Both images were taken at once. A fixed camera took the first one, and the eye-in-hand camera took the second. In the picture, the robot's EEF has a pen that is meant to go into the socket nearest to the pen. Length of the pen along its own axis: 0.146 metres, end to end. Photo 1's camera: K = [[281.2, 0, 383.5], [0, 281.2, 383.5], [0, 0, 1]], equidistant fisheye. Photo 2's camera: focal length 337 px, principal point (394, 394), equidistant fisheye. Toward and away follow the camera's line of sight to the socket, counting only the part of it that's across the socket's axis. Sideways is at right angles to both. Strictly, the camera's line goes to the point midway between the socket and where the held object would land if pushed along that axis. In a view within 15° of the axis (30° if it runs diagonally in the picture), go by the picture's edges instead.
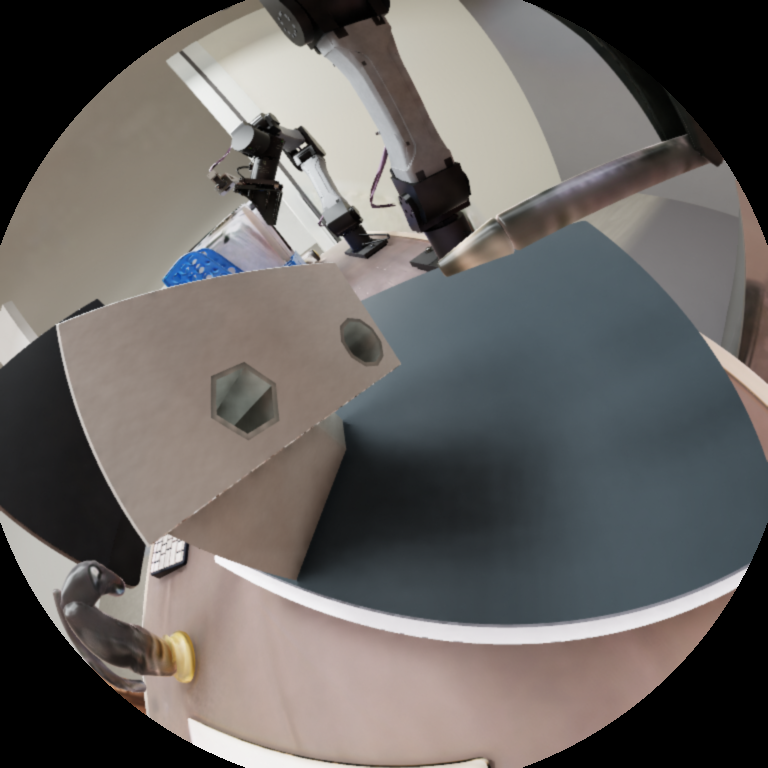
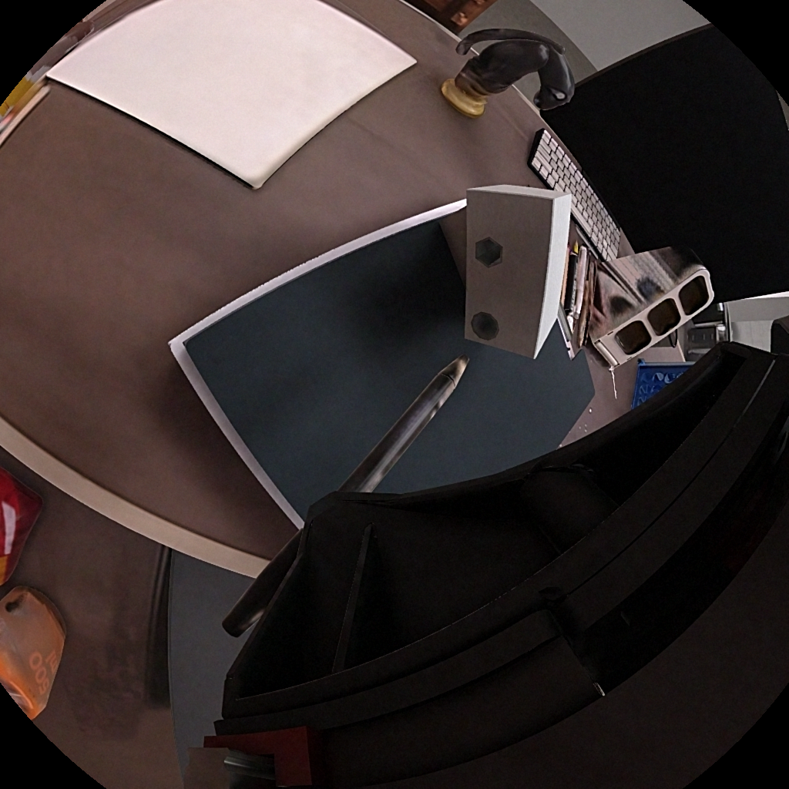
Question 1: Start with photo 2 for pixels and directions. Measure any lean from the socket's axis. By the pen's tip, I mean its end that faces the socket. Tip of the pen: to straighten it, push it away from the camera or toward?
Away
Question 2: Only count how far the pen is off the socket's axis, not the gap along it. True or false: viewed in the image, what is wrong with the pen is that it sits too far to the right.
True
